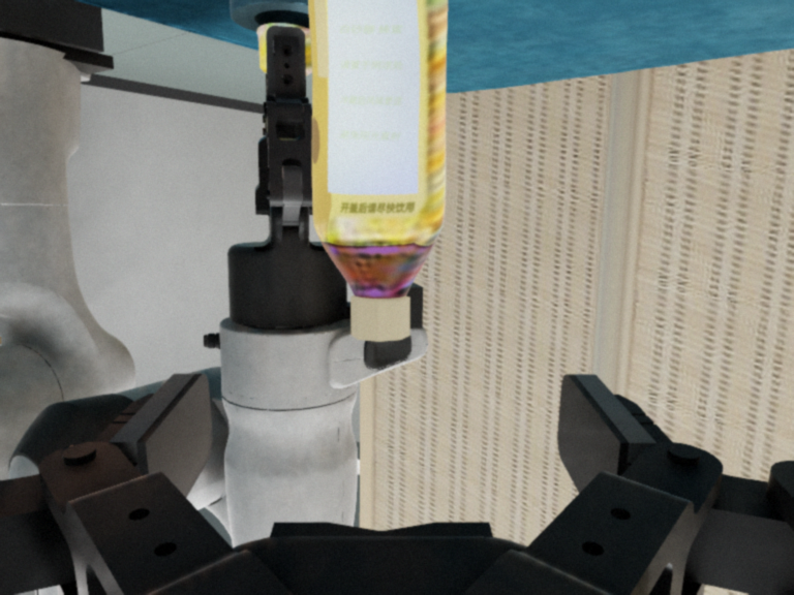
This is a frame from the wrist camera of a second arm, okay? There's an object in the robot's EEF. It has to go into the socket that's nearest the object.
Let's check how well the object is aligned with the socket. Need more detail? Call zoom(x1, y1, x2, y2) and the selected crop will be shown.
zoom(210, 0, 350, 140)
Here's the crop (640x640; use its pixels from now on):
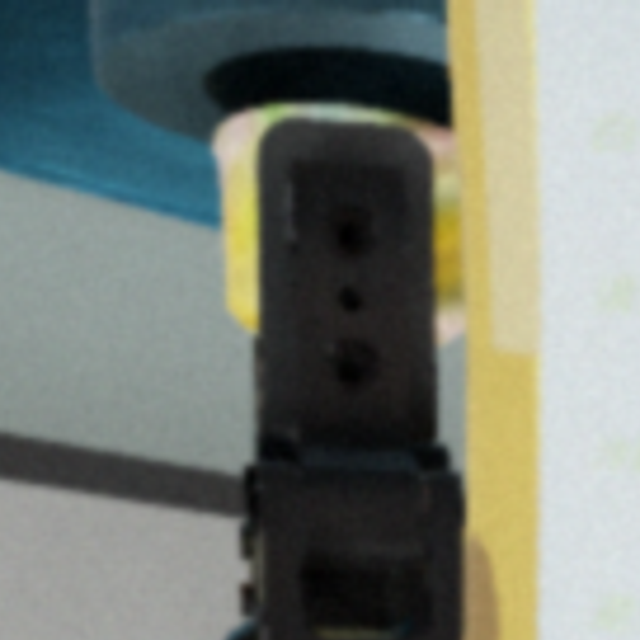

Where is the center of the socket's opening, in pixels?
(355, 96)

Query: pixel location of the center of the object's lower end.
(345, 143)

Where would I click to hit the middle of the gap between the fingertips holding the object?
(338, 223)

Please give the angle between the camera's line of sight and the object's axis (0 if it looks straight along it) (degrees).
75

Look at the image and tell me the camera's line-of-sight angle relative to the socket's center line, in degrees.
74

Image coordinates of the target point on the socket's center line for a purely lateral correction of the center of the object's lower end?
(355, 126)

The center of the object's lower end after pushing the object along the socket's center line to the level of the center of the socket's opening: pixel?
(344, 113)

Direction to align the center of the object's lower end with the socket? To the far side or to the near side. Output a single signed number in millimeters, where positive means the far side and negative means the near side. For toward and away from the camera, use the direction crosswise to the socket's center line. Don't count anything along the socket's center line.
-7.7

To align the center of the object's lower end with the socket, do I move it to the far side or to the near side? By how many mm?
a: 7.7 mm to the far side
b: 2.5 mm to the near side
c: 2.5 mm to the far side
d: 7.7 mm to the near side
d

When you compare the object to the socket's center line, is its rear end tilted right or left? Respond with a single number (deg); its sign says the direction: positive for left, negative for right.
-1

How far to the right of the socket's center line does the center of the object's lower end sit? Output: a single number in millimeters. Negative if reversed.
-1.4

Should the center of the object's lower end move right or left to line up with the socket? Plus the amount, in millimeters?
1.4 mm right
